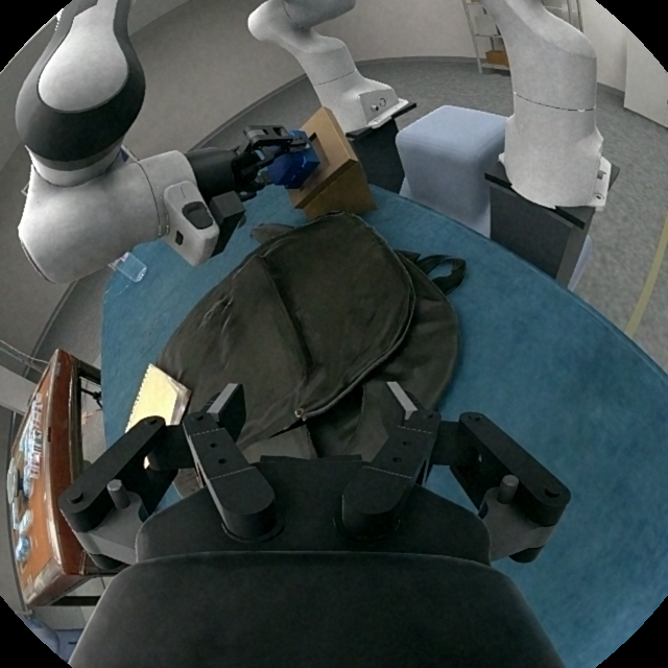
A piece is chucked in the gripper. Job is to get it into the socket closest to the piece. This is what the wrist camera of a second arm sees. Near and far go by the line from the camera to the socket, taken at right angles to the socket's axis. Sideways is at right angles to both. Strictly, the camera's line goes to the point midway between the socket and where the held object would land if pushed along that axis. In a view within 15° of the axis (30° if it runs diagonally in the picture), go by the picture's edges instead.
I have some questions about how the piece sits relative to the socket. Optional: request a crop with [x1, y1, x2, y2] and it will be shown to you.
[240, 100, 360, 220]
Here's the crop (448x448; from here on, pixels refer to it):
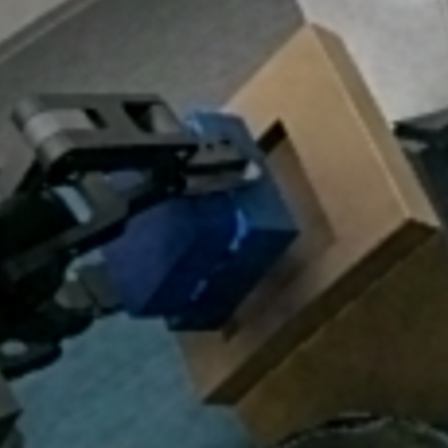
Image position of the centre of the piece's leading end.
x=230, y=223
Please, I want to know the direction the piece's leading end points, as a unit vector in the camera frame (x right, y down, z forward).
[0.74, -0.30, 0.60]
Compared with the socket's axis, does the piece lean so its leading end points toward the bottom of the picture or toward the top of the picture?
Up
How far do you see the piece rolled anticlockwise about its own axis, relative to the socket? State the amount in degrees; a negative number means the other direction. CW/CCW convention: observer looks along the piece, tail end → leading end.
0
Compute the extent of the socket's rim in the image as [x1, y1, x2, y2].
[178, 116, 337, 343]
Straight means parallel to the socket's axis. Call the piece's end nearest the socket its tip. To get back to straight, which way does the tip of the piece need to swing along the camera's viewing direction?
Away from the camera
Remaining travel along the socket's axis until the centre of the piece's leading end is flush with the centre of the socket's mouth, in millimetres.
11.4 mm
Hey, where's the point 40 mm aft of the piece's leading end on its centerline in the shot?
x=141, y=219
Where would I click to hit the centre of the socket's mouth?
x=252, y=229
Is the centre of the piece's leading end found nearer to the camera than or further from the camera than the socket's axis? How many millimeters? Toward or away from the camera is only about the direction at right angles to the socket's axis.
Hard to tell from this view: probably between 3.0 mm nearer and 7.0 mm further. I'd look again from closer, or from another side.
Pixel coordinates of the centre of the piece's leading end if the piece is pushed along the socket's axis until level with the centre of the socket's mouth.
x=252, y=228
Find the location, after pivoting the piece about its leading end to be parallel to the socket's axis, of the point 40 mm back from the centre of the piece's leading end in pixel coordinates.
x=147, y=205
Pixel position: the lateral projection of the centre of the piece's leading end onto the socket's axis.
x=230, y=223
